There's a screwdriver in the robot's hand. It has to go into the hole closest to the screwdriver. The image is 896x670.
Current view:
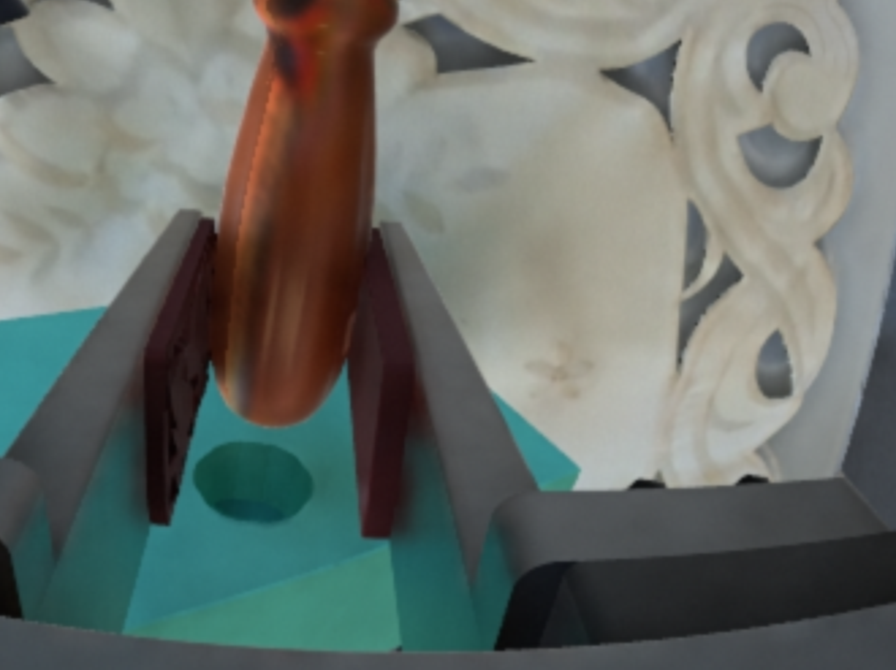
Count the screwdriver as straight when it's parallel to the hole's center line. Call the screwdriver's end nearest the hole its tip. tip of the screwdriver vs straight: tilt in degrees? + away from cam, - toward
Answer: +4°

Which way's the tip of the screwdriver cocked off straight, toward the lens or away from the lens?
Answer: Away

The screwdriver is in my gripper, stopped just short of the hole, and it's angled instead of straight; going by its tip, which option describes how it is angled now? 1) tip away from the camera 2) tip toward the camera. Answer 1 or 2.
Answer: 1

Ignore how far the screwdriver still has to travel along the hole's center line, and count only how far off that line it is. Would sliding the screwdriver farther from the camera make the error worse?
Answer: No

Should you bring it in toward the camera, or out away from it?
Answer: Out away from it
